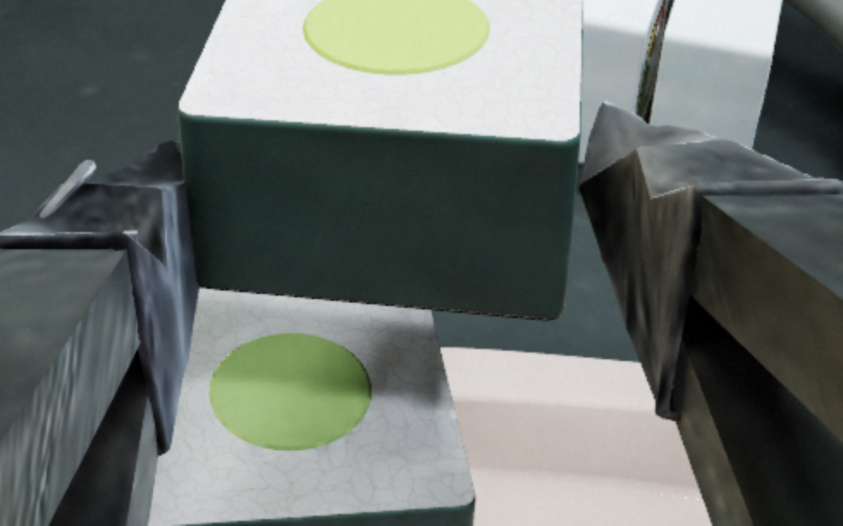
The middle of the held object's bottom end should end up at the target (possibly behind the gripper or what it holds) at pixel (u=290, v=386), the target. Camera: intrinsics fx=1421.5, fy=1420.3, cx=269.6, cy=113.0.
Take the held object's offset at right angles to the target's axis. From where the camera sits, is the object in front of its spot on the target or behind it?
behind
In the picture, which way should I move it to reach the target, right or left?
left
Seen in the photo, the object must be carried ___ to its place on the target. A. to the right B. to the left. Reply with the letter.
B
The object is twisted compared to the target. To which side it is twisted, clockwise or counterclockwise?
Clockwise
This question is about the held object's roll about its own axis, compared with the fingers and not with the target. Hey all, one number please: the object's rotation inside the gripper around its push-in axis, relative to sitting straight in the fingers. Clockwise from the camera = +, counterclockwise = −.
11°
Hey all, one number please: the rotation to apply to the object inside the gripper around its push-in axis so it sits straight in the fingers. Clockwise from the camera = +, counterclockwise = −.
-11°
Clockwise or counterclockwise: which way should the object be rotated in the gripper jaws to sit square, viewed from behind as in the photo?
Counterclockwise
